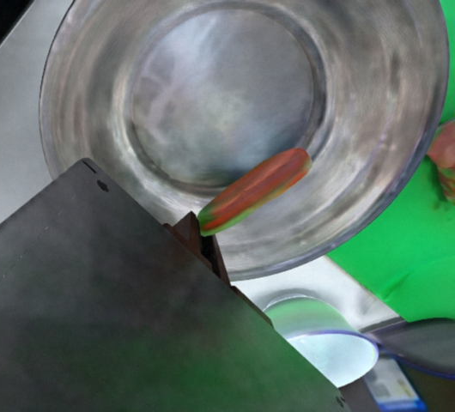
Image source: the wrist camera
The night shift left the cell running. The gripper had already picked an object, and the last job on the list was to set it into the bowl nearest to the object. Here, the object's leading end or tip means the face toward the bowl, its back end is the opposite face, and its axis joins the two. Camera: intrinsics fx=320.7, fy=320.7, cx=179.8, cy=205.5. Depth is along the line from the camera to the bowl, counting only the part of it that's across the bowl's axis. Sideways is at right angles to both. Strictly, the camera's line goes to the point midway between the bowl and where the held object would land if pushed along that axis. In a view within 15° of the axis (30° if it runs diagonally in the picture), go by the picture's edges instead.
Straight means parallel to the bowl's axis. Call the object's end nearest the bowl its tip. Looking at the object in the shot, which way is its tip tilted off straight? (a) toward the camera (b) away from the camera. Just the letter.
a
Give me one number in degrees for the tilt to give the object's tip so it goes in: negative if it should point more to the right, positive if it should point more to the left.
+5°
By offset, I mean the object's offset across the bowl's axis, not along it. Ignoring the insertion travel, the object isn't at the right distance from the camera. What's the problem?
It's too far from the camera.
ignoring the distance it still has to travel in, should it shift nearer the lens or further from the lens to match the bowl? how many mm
nearer the lens, 13.0 mm
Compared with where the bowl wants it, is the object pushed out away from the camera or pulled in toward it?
Pushed out
